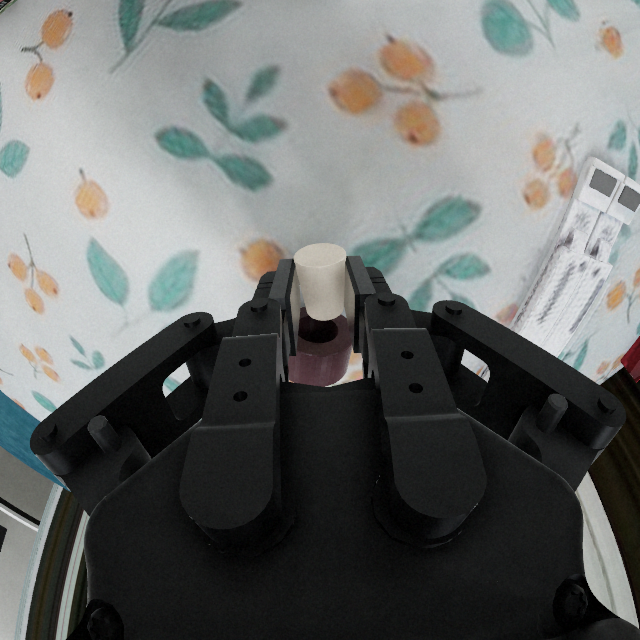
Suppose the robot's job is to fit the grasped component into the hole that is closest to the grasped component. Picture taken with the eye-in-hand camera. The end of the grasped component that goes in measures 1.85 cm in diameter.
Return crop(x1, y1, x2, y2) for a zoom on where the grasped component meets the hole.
crop(250, 250, 380, 380)
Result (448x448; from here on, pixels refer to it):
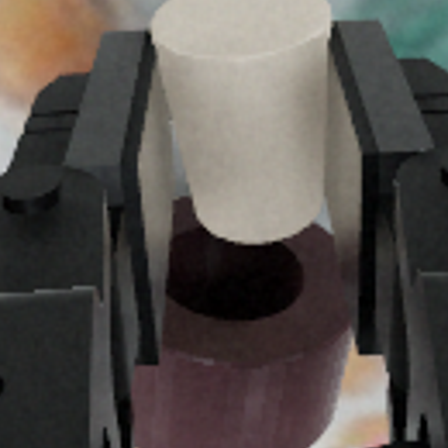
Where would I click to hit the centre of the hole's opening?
(229, 270)
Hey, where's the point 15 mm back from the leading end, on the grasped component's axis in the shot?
(248, 103)
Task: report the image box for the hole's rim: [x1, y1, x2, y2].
[154, 225, 304, 321]
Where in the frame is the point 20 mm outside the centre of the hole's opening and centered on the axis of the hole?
(246, 139)
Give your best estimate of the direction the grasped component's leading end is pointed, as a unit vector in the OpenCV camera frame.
[0.09, 0.77, 0.64]
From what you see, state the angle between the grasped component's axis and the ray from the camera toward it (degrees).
52
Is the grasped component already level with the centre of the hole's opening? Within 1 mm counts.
No
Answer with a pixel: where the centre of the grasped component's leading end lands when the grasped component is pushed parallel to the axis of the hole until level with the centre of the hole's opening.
(250, 266)
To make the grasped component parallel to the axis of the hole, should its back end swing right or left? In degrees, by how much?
11° right
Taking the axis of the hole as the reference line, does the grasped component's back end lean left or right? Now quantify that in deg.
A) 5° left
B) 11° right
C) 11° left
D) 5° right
C
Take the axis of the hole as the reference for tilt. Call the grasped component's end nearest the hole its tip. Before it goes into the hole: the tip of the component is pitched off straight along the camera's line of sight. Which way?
Away from the lens
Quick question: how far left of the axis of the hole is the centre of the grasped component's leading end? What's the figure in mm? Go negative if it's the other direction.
-2.6
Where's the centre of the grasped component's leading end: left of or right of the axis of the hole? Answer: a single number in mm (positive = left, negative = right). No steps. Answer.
-2.6
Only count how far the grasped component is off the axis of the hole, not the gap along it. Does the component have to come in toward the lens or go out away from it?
in
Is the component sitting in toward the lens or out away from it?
out
